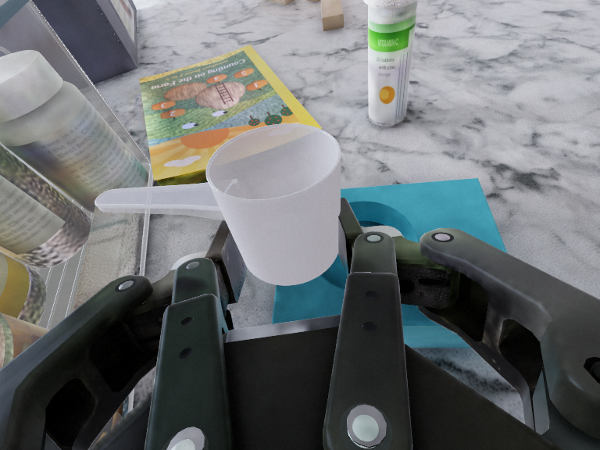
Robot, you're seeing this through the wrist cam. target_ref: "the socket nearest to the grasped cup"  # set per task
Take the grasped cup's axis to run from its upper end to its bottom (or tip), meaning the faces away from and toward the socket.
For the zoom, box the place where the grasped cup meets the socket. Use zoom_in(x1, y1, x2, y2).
zoom_in(70, 80, 440, 450)
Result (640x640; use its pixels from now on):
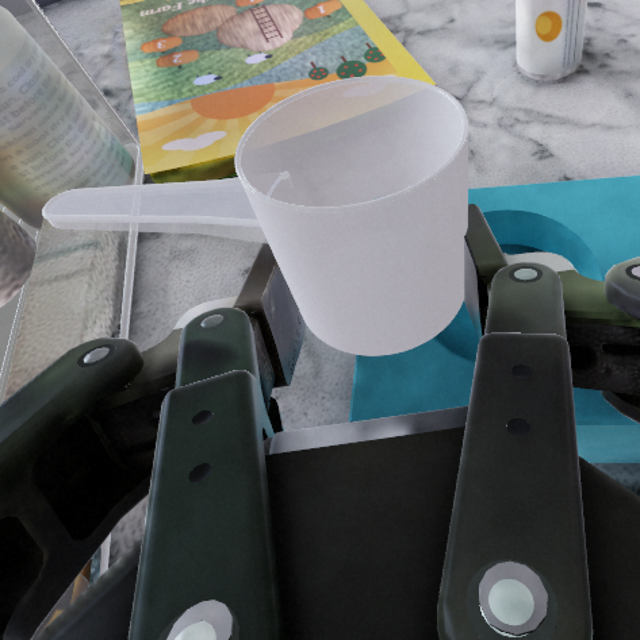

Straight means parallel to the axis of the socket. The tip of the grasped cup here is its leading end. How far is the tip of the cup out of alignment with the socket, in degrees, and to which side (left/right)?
5 degrees, left

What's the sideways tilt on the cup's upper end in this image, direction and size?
Right, 5°

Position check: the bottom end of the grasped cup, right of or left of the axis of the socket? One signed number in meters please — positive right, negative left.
-0.032

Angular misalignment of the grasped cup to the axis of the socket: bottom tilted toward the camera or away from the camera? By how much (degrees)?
Toward, 8°

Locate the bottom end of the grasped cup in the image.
x=382, y=286

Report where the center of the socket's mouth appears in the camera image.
x=504, y=280

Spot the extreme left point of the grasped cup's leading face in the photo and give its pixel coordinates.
x=300, y=298

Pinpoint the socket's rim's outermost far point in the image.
x=484, y=212

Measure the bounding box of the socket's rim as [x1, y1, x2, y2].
[413, 210, 601, 367]

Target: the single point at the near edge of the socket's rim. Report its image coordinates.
x=529, y=366

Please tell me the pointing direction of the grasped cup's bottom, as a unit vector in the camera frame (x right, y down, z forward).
[0.12, 0.69, 0.71]

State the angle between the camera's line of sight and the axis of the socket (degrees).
32°

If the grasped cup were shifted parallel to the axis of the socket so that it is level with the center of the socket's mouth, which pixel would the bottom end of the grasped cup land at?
x=387, y=298

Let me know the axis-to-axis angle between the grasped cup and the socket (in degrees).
9°
